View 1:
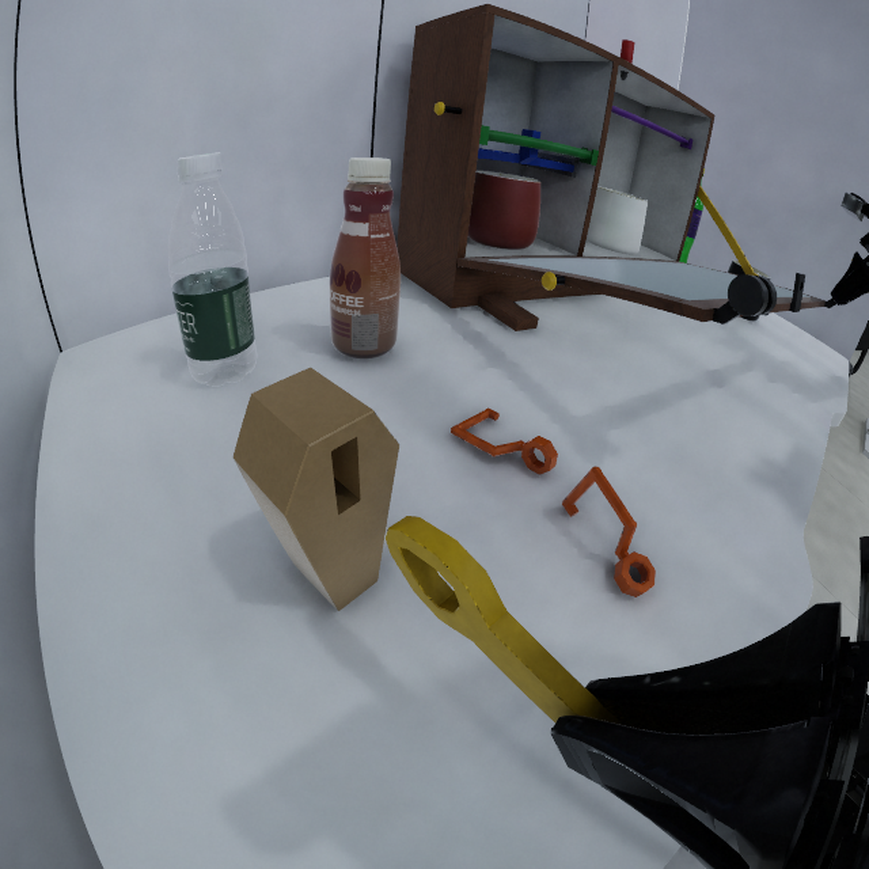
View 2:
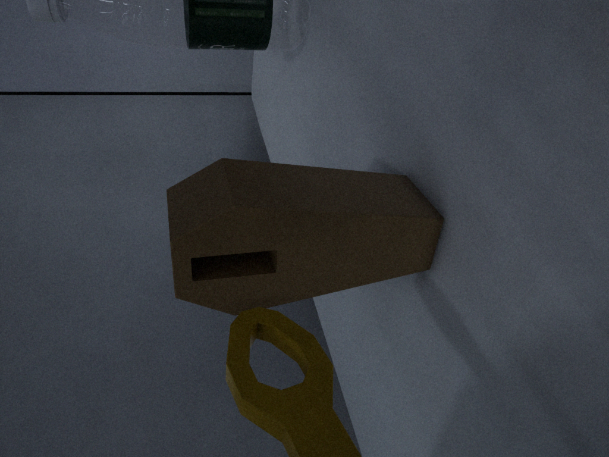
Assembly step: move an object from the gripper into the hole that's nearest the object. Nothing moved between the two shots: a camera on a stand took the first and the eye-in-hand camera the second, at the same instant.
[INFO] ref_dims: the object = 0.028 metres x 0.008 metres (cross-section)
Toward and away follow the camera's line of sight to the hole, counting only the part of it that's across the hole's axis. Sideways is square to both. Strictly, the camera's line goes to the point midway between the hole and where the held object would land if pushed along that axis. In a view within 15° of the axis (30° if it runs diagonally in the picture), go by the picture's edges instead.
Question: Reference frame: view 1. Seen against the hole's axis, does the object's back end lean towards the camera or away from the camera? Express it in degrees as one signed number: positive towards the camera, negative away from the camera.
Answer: -9
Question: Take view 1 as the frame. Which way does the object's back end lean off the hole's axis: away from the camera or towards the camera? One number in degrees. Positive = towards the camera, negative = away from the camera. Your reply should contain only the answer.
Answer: -9
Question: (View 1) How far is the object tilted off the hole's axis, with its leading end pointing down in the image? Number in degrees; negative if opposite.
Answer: -9
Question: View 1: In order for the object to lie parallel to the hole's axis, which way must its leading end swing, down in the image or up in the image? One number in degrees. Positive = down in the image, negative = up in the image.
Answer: 9
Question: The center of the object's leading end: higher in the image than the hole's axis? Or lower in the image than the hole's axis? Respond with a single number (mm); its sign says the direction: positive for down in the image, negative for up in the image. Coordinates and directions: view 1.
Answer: 1.8
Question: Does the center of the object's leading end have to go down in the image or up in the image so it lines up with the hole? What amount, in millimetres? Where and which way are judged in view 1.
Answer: up, 1.8 mm
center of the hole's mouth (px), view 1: (347, 478)
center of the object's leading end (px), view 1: (395, 526)
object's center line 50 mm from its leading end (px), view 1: (511, 648)
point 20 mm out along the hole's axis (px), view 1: (388, 512)
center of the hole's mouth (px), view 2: (235, 265)
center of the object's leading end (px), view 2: (249, 317)
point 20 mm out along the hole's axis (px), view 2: (243, 303)
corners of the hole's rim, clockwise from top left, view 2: (190, 258), (277, 250), (276, 272), (192, 281)
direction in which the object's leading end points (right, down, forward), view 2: [-0.45, -0.57, 0.69]
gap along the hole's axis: 25.0 mm
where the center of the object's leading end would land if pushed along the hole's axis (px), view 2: (238, 268)
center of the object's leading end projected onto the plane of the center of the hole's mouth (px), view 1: (343, 482)
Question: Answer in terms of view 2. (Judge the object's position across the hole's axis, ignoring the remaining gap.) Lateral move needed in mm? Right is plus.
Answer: -0.7 mm
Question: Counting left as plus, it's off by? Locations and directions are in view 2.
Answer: -0.7 mm
